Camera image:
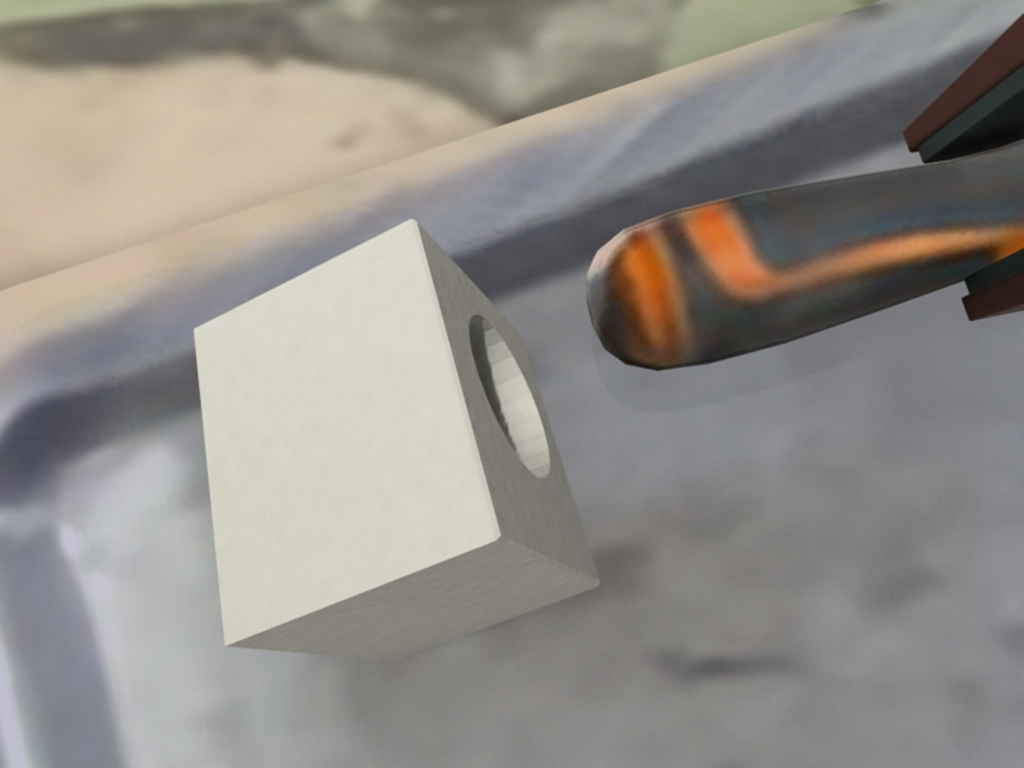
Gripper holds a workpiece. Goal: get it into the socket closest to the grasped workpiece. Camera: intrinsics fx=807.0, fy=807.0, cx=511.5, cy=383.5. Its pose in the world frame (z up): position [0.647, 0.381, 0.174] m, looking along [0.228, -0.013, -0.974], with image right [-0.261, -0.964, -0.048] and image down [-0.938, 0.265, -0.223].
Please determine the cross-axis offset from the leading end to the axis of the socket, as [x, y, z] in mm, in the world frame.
[-10.7, 1.9, 10.1]
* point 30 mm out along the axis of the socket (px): (677, 323)
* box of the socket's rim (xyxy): [469, 314, 550, 478]
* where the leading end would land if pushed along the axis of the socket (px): (509, 349)
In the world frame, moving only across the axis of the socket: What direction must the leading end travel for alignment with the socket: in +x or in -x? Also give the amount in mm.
10.7 mm -x
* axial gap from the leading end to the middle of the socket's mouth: 16.4 mm
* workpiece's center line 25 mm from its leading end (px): (726, 278)
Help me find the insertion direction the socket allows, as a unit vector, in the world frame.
[-0.08, 0.96, -0.27]
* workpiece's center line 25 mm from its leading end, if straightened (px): (722, 253)
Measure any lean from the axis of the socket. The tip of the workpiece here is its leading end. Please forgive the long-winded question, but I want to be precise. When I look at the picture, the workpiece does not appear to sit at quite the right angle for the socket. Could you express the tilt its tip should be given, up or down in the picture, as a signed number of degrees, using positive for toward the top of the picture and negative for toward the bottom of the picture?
-10°
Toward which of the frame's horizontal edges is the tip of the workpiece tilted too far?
Toward the top edge
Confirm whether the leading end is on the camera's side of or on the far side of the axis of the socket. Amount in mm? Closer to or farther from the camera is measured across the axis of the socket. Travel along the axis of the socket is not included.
12.8 mm to the far side
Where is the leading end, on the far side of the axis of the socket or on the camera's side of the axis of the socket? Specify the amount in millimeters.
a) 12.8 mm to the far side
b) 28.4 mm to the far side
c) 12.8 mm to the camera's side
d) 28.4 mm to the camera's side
a
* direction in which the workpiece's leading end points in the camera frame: [-0.97, 0.24, 0.04]
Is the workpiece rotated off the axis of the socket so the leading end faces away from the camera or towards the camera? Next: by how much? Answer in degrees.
11° towards
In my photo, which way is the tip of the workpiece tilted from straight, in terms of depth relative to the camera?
Toward the camera
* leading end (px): (590, 313)
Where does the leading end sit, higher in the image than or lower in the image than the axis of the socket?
higher
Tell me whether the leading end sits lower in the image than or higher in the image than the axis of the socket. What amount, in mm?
7.6 mm higher
